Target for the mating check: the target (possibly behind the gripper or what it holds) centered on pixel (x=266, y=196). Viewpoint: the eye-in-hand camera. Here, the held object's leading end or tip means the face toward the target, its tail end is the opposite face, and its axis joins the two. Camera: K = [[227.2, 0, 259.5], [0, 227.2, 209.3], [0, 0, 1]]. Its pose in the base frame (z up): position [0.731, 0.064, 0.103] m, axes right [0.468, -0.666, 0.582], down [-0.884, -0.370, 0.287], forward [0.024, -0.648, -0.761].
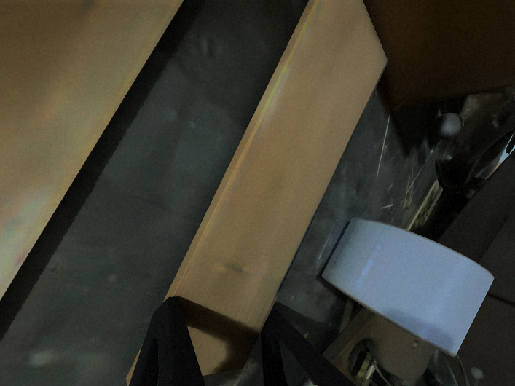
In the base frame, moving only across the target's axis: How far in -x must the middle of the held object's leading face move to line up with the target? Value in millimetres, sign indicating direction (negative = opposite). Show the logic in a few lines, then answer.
Move down in the image ≈ 3.9 mm, along [-0.99, -0.16, 0.00]
Move away from the camera ≈ 0.2 mm, along [0.16, -0.99, 0.00]
x: 3.9 × -0.99 + 0.2 × 0.16 = -3.8 mm
Answer: 3.8
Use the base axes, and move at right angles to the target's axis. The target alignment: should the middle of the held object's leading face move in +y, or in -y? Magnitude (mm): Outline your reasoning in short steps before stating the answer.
Move down in the image ≈ 3.9 mm, along [-0.99, -0.16, 0.00]
Move away from the camera ≈ 0.2 mm, along [0.16, -0.99, 0.00]
y: 3.9 × -0.16 + 0.2 × -0.99 = -0.8 mm
Answer: -y, 0.8 mm
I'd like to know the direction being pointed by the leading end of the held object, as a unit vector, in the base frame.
[-0.02, -0.01, -1.00]
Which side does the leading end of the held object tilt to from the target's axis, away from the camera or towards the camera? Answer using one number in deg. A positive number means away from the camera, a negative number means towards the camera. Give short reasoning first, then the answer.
If it were straight, the held object would be seen about 43° from end-on
It's seen about 42° from end-on
Its tail end leans 43 - 42 = 1° towards the camera, so its leading end points away from the camera
Answer: 1
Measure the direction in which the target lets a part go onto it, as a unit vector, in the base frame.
[0.00, 0.00, -1.00]
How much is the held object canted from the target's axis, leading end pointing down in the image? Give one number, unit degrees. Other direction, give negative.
1
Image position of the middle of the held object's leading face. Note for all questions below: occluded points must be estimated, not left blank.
[276, 192]
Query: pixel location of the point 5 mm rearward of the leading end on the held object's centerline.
[282, 194]
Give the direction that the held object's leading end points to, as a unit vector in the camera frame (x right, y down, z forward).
[-0.58, -0.27, 0.77]
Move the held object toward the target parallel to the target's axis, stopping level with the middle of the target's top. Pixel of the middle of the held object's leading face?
[268, 190]
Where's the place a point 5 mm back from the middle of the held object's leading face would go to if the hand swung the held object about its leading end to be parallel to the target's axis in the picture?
[282, 194]
